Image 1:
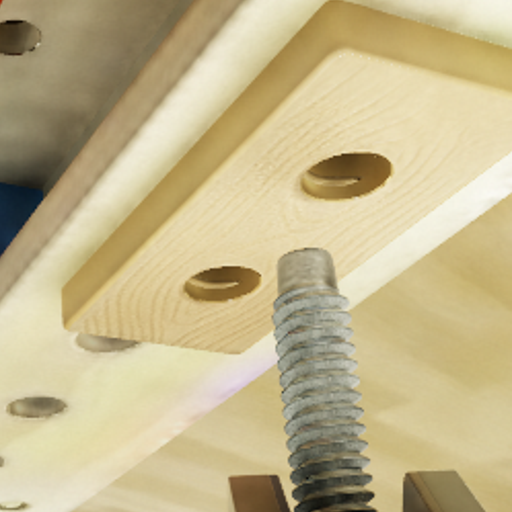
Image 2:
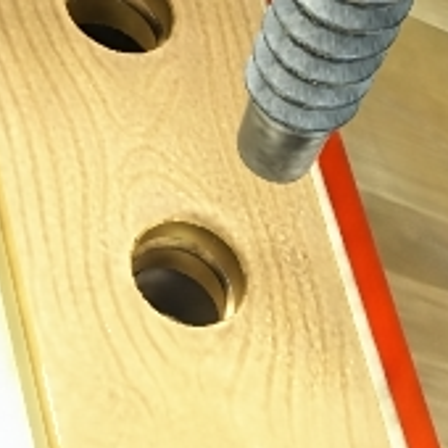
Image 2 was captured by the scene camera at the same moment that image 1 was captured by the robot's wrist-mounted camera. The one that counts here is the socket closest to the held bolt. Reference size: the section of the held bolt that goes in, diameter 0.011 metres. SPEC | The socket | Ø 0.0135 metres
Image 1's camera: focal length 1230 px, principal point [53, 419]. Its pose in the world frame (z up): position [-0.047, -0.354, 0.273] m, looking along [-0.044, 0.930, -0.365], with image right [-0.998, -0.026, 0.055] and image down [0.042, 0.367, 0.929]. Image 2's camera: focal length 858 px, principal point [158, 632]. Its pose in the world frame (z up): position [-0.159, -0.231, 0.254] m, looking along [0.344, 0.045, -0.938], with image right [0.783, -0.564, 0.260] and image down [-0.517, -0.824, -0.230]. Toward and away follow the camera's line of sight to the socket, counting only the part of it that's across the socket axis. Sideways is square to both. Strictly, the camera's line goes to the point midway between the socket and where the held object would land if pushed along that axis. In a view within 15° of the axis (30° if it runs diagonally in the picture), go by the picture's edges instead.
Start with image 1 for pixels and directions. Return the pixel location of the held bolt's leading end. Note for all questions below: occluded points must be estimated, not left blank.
[303, 257]
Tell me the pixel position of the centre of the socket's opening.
[346, 178]
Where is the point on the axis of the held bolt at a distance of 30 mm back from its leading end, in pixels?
[327, 449]
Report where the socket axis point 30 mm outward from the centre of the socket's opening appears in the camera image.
[376, 357]
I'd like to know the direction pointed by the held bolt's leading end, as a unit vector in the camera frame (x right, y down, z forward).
[-0.05, -0.95, 0.31]
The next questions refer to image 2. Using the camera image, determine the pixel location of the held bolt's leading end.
[272, 153]
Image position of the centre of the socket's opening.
[189, 271]
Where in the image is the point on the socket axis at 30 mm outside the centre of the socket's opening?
[298, 40]
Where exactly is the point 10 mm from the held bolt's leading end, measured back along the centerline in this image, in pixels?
[310, 67]
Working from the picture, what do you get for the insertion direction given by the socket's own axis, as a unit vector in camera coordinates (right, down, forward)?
[-0.26, 0.23, 0.94]
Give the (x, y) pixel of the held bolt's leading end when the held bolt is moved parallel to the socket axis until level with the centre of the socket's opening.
[231, 234]
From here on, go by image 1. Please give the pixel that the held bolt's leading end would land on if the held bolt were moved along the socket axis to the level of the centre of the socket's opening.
[293, 186]
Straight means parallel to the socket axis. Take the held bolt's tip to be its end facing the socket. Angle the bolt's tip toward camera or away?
away
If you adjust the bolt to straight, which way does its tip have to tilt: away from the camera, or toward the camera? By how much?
Away from the camera, 3 degrees
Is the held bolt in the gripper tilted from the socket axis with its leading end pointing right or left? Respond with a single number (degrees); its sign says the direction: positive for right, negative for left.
1
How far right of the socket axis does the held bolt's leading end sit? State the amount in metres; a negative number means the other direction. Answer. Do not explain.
-0.0080
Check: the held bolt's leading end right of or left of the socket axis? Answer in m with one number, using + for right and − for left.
-0.0080
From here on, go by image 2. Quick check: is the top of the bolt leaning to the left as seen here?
Yes.
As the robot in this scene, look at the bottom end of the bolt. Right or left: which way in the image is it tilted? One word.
right
